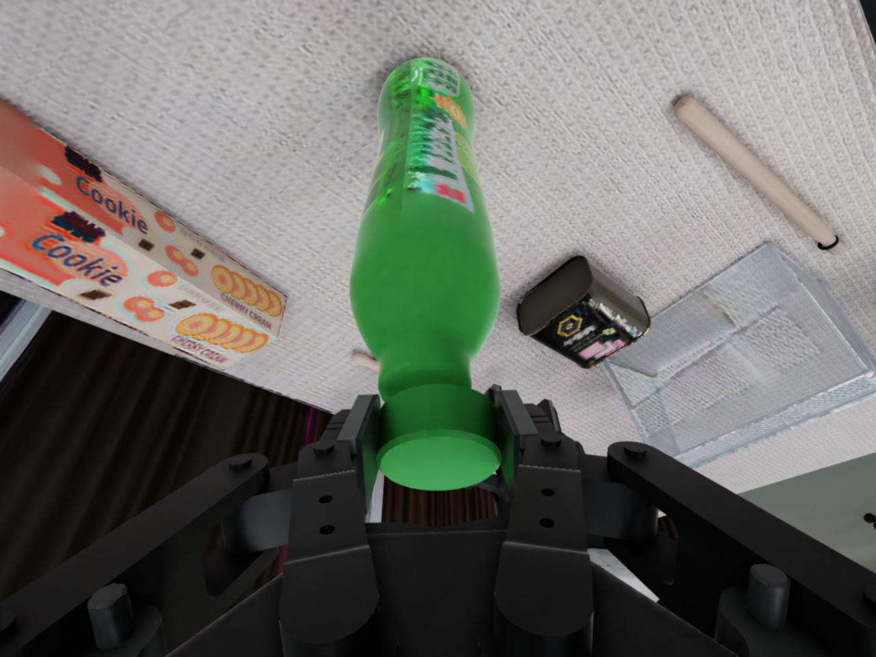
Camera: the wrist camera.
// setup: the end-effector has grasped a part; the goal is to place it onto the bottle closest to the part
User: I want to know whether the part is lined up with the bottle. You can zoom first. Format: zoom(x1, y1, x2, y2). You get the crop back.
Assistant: zoom(360, 300, 570, 510)
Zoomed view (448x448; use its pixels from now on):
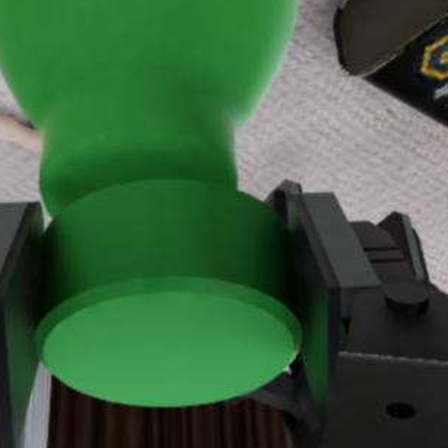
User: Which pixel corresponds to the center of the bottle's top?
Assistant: (138,198)
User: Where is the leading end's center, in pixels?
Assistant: (166,252)
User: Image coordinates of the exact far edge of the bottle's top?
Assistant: (139,250)
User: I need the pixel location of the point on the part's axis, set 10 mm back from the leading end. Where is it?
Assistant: (167,308)
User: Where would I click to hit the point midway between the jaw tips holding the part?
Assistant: (167,268)
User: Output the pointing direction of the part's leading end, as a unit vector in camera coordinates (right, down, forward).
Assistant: [-0.02, -0.74, 0.68]
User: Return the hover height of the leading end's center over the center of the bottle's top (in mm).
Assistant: 11.3
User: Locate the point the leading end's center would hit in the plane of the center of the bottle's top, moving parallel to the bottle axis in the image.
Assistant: (165,193)
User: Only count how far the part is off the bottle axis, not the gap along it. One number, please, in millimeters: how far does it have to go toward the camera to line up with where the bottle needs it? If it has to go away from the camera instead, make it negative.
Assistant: -1.7 mm
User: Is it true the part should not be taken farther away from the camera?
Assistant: No
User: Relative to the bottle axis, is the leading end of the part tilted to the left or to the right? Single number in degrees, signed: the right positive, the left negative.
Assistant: 0
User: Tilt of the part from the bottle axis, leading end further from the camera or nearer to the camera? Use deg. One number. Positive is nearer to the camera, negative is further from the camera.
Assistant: -1
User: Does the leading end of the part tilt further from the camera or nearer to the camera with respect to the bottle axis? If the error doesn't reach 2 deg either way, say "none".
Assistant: none
